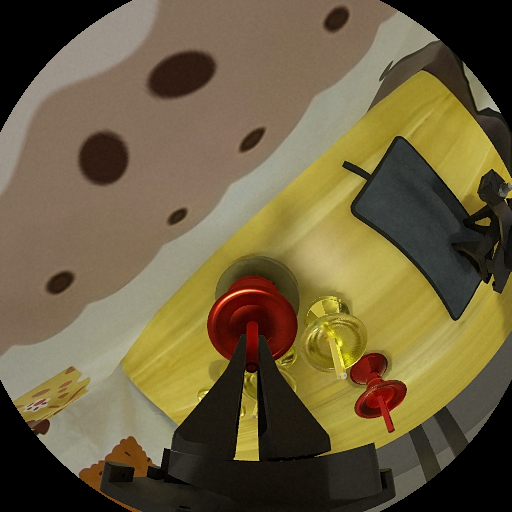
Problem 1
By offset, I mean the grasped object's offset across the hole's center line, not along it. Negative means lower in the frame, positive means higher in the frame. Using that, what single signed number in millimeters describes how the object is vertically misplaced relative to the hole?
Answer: +4 mm
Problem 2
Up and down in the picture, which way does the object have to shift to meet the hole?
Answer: Down
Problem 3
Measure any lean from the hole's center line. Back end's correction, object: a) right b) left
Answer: b
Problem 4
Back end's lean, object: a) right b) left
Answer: a
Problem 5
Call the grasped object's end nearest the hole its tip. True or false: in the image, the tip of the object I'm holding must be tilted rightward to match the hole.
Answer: True
